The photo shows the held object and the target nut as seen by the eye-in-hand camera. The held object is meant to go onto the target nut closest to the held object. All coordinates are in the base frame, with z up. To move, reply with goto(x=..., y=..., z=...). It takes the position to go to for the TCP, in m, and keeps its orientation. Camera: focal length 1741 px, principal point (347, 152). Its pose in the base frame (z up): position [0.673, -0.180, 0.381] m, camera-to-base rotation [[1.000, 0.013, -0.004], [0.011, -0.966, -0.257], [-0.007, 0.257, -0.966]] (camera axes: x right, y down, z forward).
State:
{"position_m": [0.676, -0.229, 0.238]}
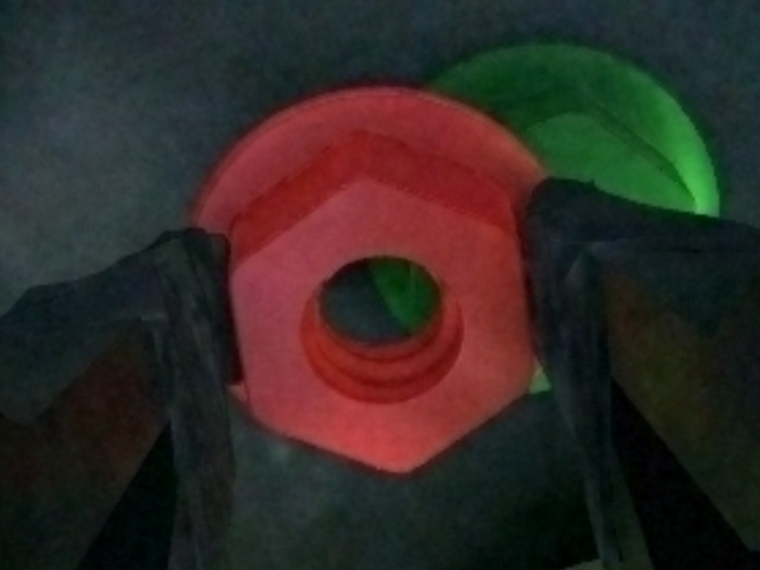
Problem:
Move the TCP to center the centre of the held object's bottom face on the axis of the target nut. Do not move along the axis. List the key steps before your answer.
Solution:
Now at [0.676, -0.229, 0.238]
Move by [0.016, 0.001, 0.000]
x: 0.676 + 0.016 = 0.692
y: -0.229 + 0.001 = -0.228
z: 0.238 + 0.000 = 0.238
Final answer: goto(x=0.692, y=-0.228, z=0.238)
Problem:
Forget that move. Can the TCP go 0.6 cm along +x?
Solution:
goto(x=0.682, y=-0.229, z=0.238)
